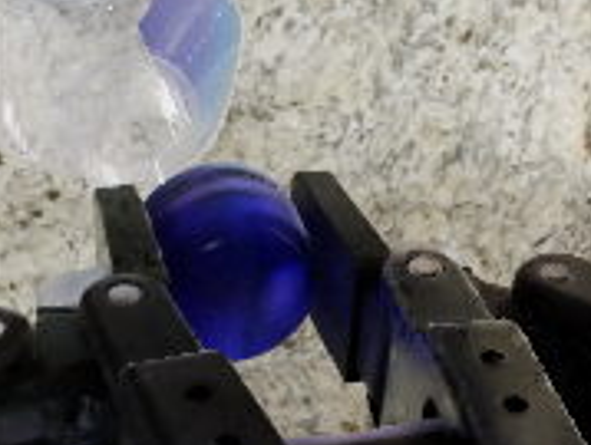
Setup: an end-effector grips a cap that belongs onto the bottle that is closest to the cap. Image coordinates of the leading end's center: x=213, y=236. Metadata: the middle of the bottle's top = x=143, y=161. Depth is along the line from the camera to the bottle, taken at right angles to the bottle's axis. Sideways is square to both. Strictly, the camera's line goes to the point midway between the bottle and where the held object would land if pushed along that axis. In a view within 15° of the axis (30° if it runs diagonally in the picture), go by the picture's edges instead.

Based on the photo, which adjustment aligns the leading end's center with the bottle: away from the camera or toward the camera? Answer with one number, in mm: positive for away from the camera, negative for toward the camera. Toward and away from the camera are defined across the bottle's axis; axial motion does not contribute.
1.1
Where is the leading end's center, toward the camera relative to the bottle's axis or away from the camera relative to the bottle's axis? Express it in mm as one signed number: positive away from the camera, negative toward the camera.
-1.1
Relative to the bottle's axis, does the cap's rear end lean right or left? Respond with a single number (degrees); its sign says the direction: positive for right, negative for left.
-0.4
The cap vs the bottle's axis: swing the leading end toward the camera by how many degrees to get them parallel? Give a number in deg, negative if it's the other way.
0.4
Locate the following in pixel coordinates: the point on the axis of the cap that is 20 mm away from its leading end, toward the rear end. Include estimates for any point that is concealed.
x=238, y=302
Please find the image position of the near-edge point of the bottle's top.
x=124, y=110
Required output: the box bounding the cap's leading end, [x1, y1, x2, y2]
[128, 161, 295, 306]
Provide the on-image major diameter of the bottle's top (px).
120 px
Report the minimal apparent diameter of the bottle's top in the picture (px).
103 px
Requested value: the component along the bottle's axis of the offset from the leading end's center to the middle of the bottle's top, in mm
36.0 mm
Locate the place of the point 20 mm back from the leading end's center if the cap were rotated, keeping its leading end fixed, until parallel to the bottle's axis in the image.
x=239, y=303
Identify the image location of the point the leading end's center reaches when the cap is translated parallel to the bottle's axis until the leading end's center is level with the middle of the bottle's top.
x=176, y=144
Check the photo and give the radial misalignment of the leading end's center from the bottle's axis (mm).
7.9 mm
